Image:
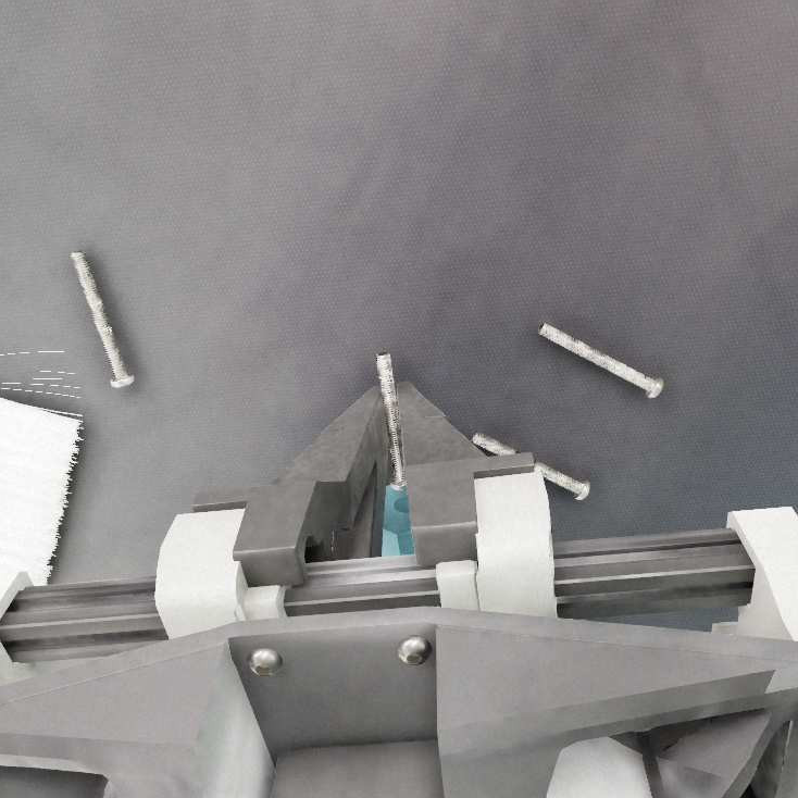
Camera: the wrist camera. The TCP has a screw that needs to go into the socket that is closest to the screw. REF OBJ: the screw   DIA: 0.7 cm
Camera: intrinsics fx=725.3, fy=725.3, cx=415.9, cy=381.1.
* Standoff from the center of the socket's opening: 5.0 mm
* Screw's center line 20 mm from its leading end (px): (393, 427)
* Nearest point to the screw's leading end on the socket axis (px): (408, 488)
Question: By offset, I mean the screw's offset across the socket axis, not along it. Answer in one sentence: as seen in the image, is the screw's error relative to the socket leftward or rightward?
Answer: Its error is leftward.
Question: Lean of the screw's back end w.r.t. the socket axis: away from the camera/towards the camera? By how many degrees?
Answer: 3° towards
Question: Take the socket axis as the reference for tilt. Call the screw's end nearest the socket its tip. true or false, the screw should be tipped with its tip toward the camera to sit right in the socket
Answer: true
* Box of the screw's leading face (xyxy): [390, 480, 414, 493]
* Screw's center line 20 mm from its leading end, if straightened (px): (393, 425)
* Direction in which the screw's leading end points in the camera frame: [0.12, 0.90, 0.41]
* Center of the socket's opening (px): (410, 503)
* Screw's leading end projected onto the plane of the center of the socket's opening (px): (404, 501)
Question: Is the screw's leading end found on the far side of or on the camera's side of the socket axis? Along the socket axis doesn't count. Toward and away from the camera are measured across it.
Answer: Far side
